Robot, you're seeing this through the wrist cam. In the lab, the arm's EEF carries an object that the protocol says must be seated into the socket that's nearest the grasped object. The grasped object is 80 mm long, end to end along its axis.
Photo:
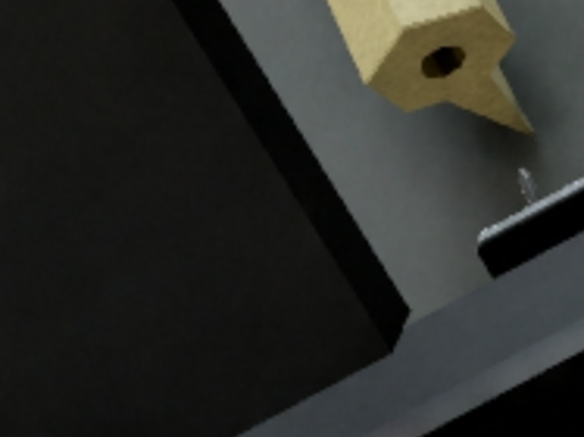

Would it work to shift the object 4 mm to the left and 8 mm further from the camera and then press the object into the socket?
Not yet. That move goes the wrong way. Tilt the object's back end 2 degrees to the right and 5 degrees further from the camera, pivoting on its leading end. Shift the object 4 mm to the left and 8 mm nearer to the camera. Then guide it straight in.
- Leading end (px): [520, 168]
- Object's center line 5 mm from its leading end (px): [531, 192]
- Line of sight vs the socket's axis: 56 degrees

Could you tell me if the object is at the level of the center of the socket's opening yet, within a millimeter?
No
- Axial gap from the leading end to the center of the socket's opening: 20 mm
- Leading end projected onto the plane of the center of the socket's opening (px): [474, 76]
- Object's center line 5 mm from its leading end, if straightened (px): [533, 193]
